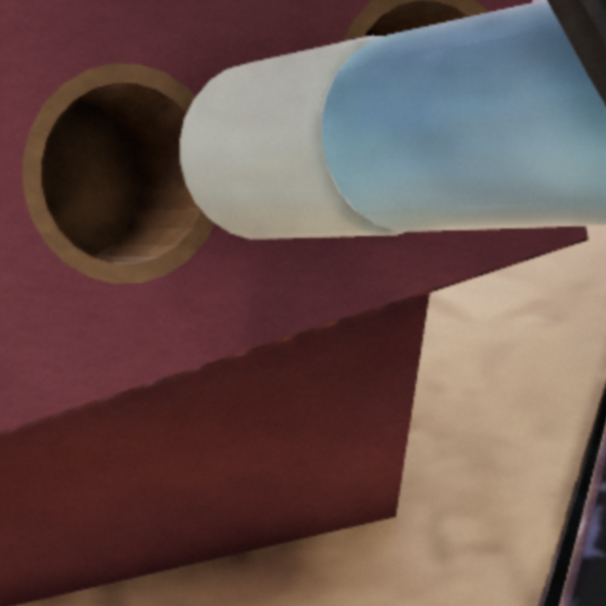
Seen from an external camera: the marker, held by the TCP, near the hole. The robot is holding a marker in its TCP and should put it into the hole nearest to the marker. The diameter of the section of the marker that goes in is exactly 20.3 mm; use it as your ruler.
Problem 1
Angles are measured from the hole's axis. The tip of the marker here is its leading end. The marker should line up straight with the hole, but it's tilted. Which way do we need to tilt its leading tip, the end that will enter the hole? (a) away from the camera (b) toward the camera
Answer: a

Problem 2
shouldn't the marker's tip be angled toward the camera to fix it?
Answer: no

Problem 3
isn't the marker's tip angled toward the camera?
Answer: yes

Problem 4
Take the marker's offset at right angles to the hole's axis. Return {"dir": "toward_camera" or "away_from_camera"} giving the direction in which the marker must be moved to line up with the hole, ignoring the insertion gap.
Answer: {"dir": "toward_camera"}

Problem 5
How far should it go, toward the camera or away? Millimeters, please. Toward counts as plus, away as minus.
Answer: +7 mm

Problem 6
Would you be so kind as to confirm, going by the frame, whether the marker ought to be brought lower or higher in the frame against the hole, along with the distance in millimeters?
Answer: Lower, 1 mm
